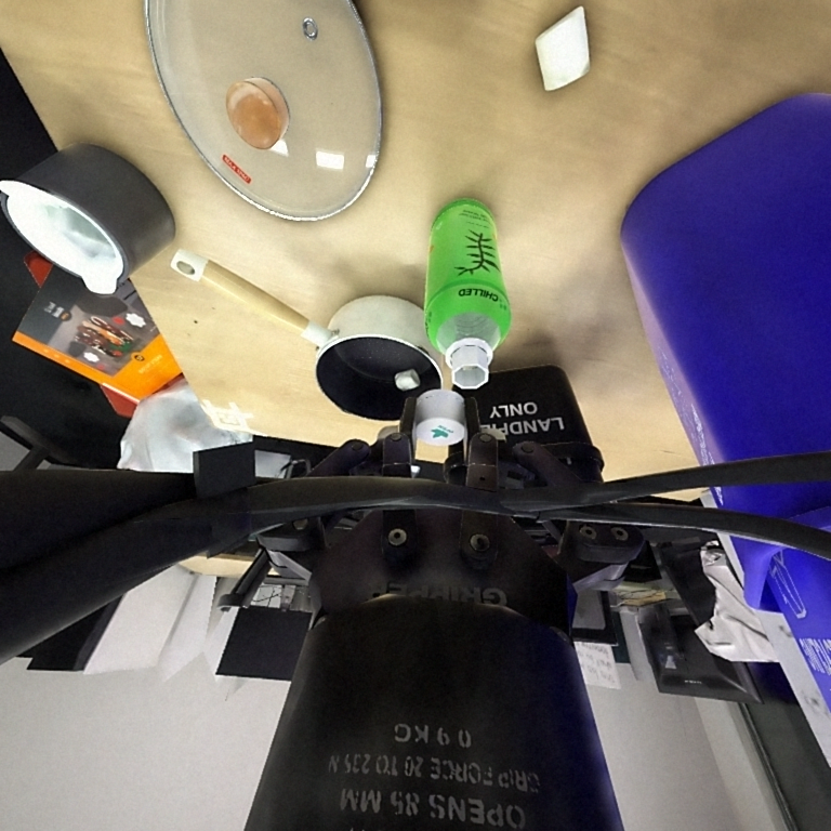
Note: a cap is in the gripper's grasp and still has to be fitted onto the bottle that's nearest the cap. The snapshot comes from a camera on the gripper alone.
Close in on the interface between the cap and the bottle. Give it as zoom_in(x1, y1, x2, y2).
zoom_in(340, 320, 510, 490)
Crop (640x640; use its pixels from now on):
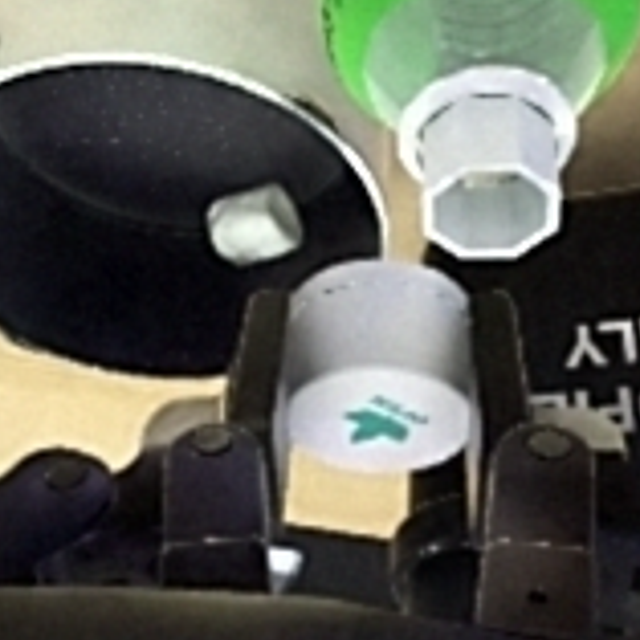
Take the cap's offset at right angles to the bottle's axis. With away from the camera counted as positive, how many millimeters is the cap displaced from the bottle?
-3.7 mm
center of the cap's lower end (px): (379,318)
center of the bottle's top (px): (489,212)
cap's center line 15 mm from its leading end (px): (379,395)
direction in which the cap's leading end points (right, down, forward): [0.05, -0.81, 0.58]
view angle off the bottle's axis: 47°
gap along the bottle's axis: 25.9 mm
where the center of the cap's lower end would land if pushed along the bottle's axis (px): (382,201)
